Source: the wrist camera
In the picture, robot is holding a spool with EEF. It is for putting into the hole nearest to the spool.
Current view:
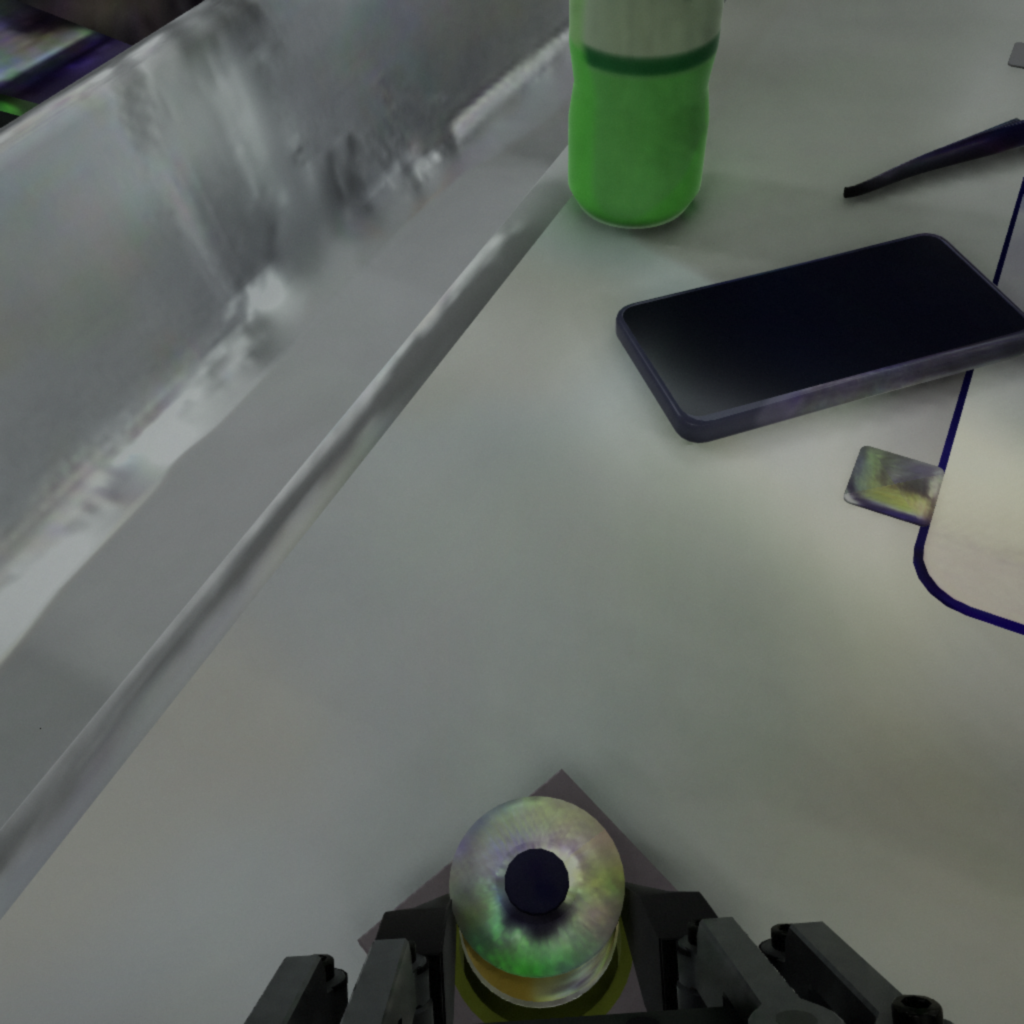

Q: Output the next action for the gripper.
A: Move the spool 3.0 mm further from the camera. Then slide it straight in.
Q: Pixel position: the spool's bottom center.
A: [538, 920]
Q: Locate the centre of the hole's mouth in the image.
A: [539, 937]
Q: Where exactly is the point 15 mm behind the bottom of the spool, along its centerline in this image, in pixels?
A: [537, 900]
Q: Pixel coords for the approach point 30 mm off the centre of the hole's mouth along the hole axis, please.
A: [537, 899]
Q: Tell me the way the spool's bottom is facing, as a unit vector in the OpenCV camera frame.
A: [0.04, 0.63, 0.77]
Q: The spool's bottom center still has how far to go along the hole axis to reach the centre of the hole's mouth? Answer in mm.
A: 23.8 mm
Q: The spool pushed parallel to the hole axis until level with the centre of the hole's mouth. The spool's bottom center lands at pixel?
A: [540, 949]
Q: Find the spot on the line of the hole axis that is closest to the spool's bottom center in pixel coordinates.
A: [538, 907]
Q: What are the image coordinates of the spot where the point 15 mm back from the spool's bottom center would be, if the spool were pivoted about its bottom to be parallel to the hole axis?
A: [537, 900]
